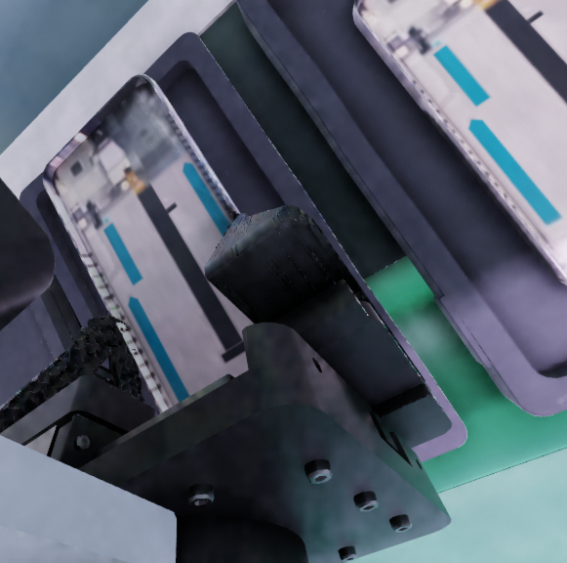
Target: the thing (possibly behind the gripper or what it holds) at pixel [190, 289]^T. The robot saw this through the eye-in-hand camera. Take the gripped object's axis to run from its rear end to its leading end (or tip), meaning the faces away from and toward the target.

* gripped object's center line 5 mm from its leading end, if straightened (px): [171, 268]
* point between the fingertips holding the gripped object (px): [178, 278]
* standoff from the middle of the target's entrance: 35 mm
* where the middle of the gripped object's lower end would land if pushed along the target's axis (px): [209, 271]
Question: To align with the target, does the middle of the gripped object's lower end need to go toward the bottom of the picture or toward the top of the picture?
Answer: down
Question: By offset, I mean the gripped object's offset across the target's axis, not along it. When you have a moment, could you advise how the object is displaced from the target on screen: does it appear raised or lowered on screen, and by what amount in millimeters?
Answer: Raised, 10 mm
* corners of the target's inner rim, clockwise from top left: [33, 199], [185, 52], [434, 428], [196, 530]
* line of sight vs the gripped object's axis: 29.8°
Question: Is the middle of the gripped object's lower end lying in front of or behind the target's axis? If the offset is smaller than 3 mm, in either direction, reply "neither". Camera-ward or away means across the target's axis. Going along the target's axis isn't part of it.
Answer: in front
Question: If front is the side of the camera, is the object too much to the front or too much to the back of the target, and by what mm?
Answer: Too much to the front, 11 mm.
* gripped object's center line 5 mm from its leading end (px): [171, 268]
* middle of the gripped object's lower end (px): [177, 268]
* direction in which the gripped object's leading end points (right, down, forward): [0.35, 0.00, 0.94]
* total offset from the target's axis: 15 mm
